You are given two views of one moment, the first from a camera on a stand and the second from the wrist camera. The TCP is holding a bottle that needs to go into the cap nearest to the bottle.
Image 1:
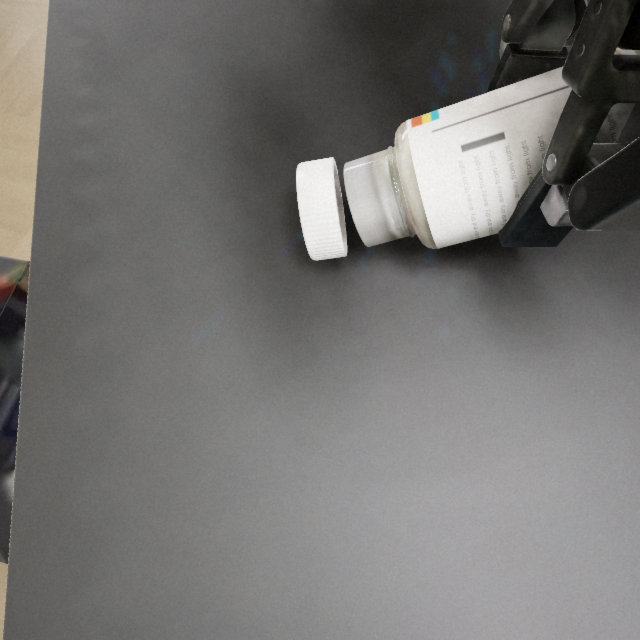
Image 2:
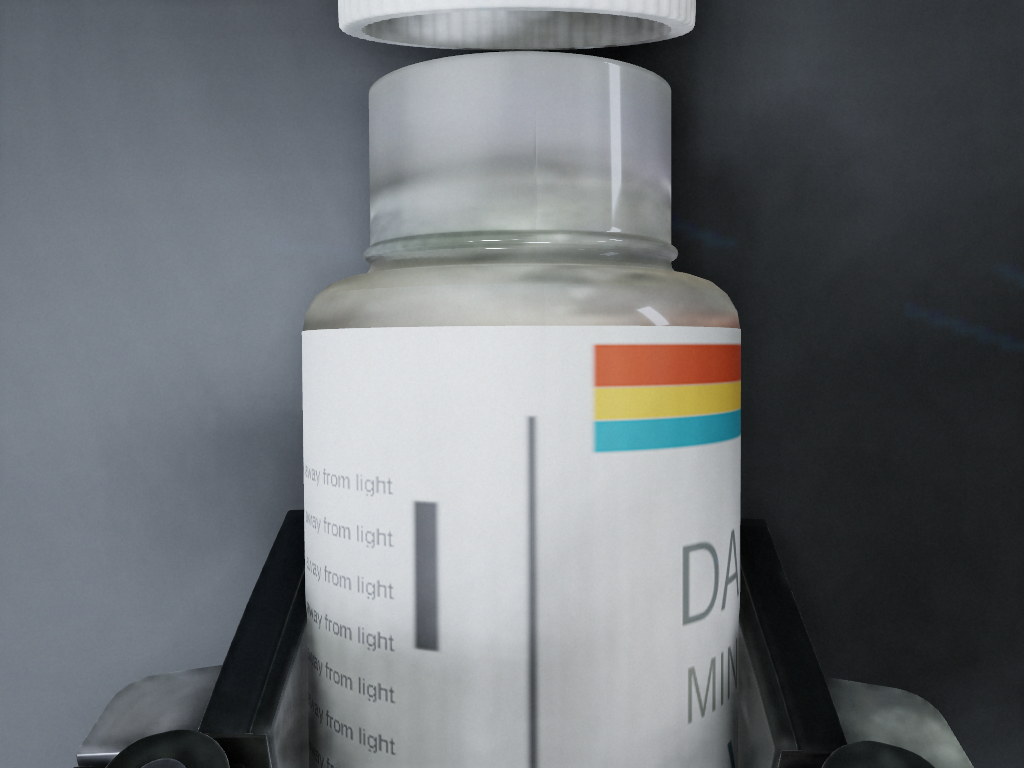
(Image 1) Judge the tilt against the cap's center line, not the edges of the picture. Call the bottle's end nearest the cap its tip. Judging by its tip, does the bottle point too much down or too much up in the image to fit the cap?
down
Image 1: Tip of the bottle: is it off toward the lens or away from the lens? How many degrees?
Away from the lens, 9°
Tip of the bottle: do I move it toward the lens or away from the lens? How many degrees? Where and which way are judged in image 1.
Toward the lens, 9°
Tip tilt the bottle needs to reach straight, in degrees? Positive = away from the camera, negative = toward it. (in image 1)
-9°
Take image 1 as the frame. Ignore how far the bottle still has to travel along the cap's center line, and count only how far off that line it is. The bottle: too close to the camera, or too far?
Too far
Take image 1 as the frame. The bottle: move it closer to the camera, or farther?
Closer
